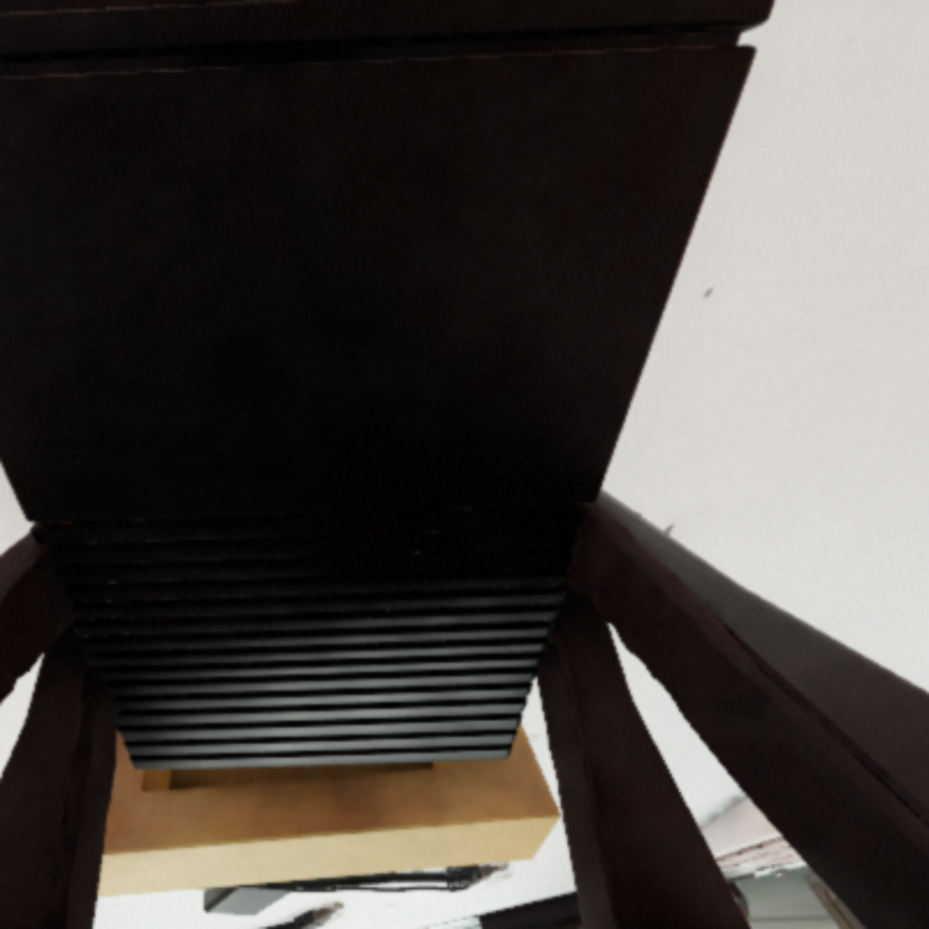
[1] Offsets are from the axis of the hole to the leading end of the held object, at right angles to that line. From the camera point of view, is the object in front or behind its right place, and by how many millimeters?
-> In front, 8.7 mm

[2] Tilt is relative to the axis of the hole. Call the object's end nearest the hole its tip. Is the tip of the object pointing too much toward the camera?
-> Yes

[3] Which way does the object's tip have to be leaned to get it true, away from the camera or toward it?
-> Away

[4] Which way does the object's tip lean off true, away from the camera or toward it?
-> Toward

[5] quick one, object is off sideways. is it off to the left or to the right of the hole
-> to the right

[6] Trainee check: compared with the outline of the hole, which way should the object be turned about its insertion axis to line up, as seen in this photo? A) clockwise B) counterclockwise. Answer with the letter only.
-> B

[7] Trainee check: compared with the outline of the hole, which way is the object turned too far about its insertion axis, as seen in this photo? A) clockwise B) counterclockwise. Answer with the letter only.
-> A
